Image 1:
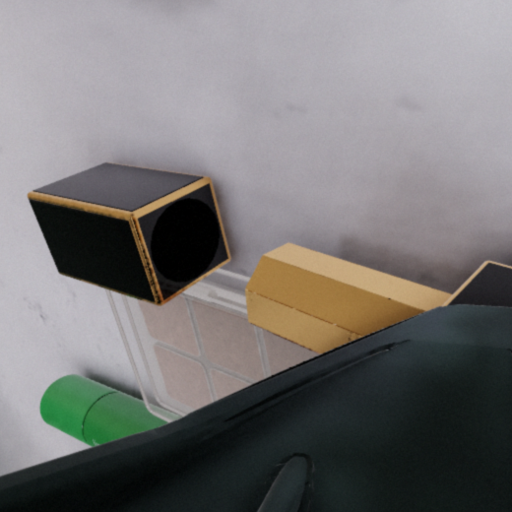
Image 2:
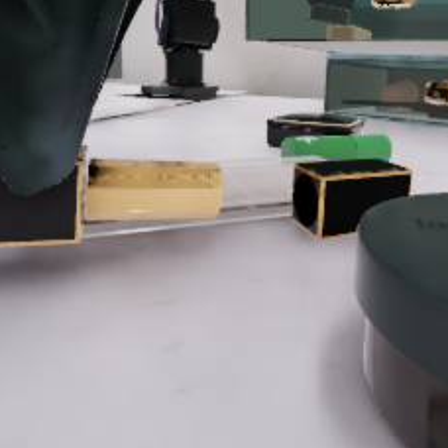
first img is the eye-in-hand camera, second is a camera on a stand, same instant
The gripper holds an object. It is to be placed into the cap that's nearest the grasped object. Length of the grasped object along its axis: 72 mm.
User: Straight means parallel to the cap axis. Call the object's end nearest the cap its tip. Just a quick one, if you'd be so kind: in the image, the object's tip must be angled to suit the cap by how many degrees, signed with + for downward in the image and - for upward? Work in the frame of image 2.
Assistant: -5°
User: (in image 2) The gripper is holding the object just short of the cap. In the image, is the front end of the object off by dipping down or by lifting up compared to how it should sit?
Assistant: down
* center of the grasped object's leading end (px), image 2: x=216, y=189
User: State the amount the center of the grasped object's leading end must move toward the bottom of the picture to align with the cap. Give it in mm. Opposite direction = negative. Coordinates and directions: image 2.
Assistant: 6
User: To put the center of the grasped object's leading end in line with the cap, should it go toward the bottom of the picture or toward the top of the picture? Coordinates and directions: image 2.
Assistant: down
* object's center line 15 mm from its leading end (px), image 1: x=341, y=311
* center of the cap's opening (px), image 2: x=305, y=200
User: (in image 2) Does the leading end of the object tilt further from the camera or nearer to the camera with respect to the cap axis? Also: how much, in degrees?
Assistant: 1° nearer
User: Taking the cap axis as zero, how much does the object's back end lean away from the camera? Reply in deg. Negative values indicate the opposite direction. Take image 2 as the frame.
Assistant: 1
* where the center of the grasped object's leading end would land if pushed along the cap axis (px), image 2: x=304, y=182
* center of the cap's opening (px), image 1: x=187, y=240
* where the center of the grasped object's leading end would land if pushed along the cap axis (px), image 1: x=167, y=258
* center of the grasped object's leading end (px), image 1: x=279, y=287
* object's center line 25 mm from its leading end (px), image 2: x=129, y=189
